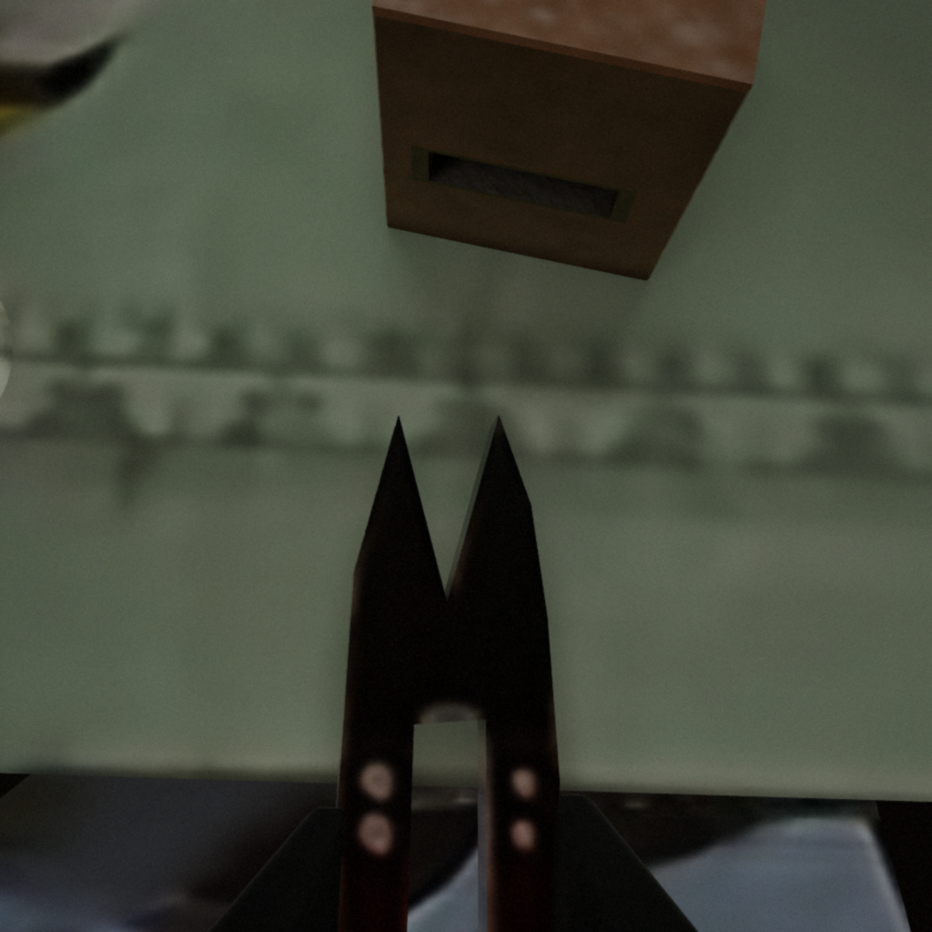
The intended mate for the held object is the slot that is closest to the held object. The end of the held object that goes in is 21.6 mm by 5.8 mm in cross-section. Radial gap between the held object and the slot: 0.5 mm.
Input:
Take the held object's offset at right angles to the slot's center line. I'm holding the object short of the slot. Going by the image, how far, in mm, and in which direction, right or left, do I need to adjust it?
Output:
2.8 mm, right
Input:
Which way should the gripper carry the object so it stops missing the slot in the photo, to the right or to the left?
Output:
It should carry it to the right.
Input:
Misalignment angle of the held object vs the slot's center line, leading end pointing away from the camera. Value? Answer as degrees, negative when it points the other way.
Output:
-1
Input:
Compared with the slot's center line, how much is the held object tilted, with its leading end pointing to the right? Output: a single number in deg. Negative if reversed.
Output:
-11
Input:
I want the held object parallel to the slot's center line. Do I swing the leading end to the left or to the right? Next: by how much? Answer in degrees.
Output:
Right, 11°
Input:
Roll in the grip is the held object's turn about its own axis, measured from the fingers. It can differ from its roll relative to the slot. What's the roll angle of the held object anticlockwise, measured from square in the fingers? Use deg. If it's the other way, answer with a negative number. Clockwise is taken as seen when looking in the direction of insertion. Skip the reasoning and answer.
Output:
-8
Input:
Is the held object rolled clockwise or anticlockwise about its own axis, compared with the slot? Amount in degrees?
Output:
Clockwise, 6°
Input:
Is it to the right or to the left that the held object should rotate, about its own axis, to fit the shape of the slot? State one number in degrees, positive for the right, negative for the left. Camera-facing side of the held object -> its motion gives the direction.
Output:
-6
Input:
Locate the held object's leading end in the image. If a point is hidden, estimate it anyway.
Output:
[446, 419]
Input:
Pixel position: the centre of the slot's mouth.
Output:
[521, 185]
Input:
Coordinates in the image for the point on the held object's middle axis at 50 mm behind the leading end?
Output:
[443, 891]
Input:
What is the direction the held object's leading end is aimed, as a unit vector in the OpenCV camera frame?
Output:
[0.00, -0.98, 0.20]
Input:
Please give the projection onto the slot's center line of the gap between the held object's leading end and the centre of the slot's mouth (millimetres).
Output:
30.0 mm
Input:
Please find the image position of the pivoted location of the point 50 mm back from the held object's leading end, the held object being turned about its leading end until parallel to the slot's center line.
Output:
[346, 884]
